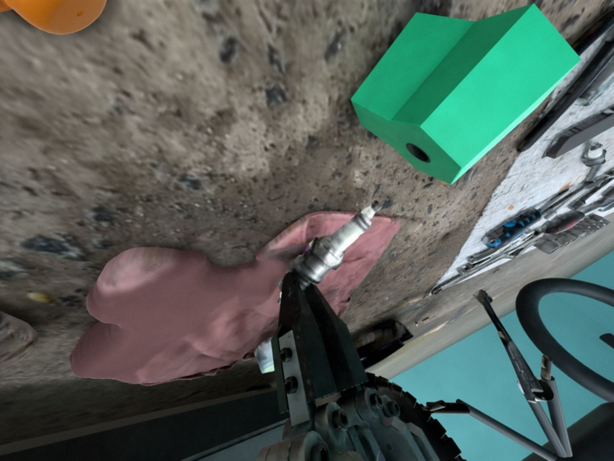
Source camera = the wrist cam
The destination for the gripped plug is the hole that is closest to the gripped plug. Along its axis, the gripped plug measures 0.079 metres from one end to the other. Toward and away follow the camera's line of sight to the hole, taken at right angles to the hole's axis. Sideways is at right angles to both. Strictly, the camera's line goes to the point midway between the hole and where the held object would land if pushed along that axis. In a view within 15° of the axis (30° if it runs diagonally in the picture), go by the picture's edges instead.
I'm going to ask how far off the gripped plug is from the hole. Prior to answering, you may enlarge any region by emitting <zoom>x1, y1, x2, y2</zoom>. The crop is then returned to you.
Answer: <zoom>300, 90, 490, 280</zoom>
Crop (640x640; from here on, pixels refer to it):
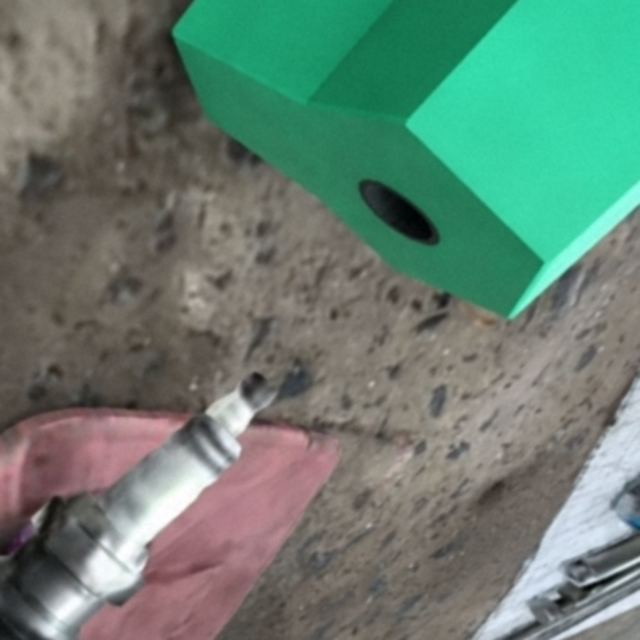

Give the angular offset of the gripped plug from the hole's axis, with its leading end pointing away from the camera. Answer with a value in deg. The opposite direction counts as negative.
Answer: 11

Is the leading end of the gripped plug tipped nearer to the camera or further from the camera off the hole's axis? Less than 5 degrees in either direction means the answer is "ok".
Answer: Further

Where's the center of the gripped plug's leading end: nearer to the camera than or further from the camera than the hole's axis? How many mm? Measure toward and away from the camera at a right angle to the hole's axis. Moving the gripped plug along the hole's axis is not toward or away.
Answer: 6 mm nearer

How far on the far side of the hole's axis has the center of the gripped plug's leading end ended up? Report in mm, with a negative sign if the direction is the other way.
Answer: -6
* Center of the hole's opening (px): (397, 213)
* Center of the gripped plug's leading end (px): (264, 382)
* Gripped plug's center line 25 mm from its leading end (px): (159, 486)
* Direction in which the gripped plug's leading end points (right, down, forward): [0.69, -0.71, -0.12]
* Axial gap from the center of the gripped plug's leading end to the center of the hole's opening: 33 mm
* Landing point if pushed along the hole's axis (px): (428, 217)
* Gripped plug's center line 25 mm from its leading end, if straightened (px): (161, 485)
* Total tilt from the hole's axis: 11 degrees
